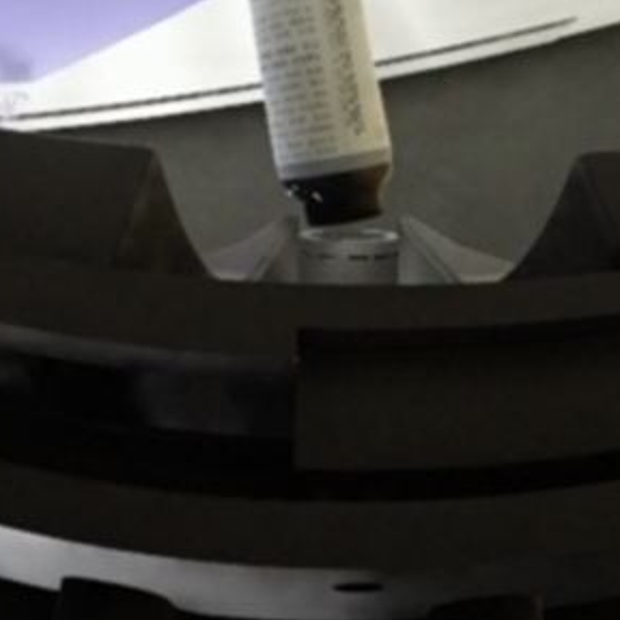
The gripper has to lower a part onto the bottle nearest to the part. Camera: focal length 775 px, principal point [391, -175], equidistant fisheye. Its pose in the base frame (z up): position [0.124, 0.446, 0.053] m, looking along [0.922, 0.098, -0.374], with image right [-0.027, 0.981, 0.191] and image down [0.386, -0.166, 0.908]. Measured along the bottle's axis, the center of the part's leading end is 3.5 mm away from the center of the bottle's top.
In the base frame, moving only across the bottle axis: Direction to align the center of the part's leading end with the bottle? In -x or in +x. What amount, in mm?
Unclear from this view: probably between 4 mm -x and 13 mm +x. A closer look or another angle would help.

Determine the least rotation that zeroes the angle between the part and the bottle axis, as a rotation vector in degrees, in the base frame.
[-12, 0, 0]

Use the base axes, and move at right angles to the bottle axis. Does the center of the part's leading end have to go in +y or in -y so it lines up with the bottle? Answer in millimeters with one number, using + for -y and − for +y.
0

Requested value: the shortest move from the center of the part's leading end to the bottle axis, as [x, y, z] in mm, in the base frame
[-0.4, 0.1, 0.0]

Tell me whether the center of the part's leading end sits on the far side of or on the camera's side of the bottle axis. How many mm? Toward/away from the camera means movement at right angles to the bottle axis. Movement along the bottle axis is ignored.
Can't tell exactly from this view: somewhere between 10 mm to the camera's side and 9 mm to the far side. I'd look again from closer, or from another side.

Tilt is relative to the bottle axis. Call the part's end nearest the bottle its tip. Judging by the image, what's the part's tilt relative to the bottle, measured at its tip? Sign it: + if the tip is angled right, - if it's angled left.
12°

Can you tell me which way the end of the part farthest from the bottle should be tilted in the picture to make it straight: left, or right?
Right

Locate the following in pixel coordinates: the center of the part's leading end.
[348, 235]

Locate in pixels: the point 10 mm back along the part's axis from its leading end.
[348, 280]

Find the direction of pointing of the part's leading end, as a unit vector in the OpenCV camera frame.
[0.01, -0.92, 0.39]
